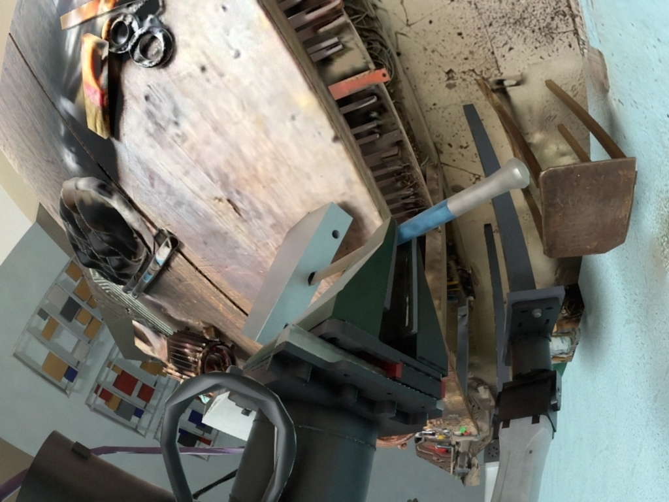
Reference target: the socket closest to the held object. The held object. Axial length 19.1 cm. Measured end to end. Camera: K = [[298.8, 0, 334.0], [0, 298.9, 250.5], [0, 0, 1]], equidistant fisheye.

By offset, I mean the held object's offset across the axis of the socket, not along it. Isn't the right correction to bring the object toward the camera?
No
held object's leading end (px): [312, 279]
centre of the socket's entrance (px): [312, 278]
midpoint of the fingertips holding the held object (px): [389, 237]
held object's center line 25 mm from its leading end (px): [326, 272]
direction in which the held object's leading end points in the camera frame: [-0.50, 0.30, 0.81]
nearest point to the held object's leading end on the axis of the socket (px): [314, 278]
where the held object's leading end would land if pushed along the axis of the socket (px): [311, 279]
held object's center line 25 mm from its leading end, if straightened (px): [327, 277]
